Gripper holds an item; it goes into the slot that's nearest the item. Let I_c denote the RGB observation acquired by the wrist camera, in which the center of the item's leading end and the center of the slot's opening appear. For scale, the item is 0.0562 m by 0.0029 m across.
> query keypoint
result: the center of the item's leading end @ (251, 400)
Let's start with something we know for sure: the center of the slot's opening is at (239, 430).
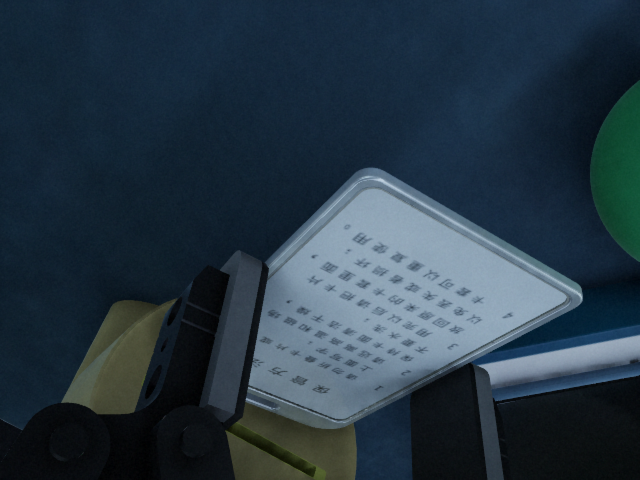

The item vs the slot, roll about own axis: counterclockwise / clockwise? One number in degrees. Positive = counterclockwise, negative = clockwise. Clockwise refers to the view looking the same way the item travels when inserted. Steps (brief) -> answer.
Across its leading end, its midline runs from (178, 372) to (317, 425)
Matched to the slot, that would run from (182, 363) to (315, 434)
So it's rolled about 7° counterclockwise
=> 7

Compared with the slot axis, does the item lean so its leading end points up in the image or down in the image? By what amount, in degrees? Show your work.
Leading end at (251, 400)
50 mm back along its center line: (350, 331)
If it were straight, that would be at (356, 348)
The difference has a component of 18.1 px up in the image
At about 4.32 px/mm, that's 18.1 / 4.32 = 4.2 mm
Its back end leans asin(4.2 / 50) = 5° that way, so its leading end points down in the image
=> down, 5 degrees

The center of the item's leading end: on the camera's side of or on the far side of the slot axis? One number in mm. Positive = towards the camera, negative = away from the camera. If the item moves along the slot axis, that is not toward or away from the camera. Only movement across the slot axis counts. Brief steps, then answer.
Leading end at (251, 400), slot at (239, 430)
Gap along the axis ≈ 7.7 mm
Pushed straight in, it lands at (238, 406)
Its miss has a component of 8.9 px away from the camera
Scale that way ≈ 2.97 px/mm
Offset = 8.9 / 2.97 = 3.0 mm
=> -3.0

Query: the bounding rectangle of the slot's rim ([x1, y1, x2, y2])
[153, 379, 316, 477]

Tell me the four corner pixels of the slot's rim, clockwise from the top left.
(158, 379), (316, 466), (313, 477), (153, 390)

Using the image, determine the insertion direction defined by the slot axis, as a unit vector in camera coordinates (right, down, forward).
[-0.57, 0.42, 0.70]
